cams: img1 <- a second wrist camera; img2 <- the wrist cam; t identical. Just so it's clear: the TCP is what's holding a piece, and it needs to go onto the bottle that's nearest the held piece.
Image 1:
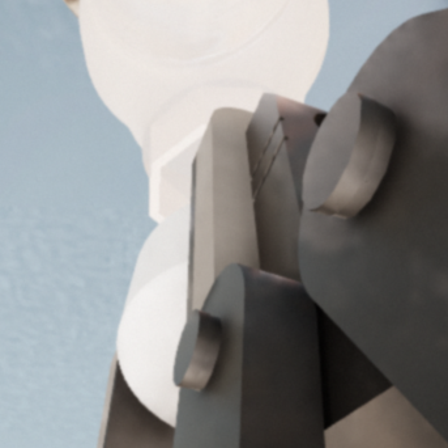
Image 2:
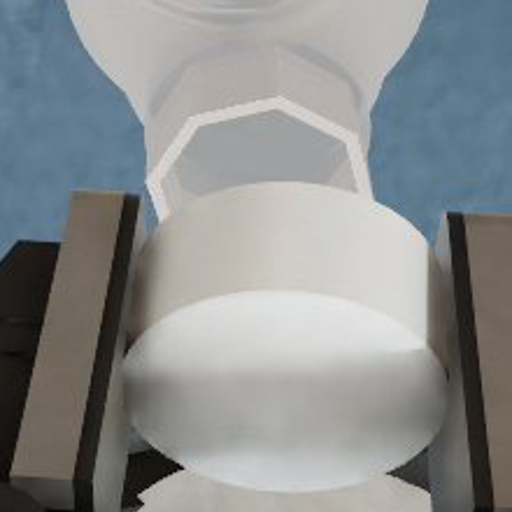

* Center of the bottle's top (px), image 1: x=227, y=192
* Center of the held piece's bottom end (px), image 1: x=247, y=291
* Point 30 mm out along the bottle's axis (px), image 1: x=251, y=346
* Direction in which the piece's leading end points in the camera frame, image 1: [0.15, -0.56, 0.82]
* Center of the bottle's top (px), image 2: x=260, y=194
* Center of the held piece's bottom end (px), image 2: x=287, y=290
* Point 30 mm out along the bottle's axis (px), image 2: x=273, y=382
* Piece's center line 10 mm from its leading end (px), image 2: x=284, y=371
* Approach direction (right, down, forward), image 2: [-0.01, -0.57, 0.82]
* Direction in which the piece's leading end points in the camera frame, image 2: [0.07, -0.71, 0.70]
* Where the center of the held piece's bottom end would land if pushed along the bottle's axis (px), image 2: x=278, y=181
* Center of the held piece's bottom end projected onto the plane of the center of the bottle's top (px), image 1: x=233, y=204

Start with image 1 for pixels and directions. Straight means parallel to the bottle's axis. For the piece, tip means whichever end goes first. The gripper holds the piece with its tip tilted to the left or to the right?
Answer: The tip is tilted to the right.

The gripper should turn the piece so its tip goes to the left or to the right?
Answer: So the tip goes to the left.

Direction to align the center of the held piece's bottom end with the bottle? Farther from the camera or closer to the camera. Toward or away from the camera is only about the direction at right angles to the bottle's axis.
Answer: Closer

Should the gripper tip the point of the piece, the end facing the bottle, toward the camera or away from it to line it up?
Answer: Toward the camera

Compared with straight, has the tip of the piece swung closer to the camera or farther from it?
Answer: farther

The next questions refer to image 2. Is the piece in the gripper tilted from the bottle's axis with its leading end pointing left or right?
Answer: Right

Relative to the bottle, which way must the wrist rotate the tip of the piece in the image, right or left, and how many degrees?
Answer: Left, 5 degrees

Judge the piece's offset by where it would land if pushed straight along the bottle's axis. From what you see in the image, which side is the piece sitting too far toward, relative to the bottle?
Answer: The right

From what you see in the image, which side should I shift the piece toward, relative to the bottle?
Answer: The left
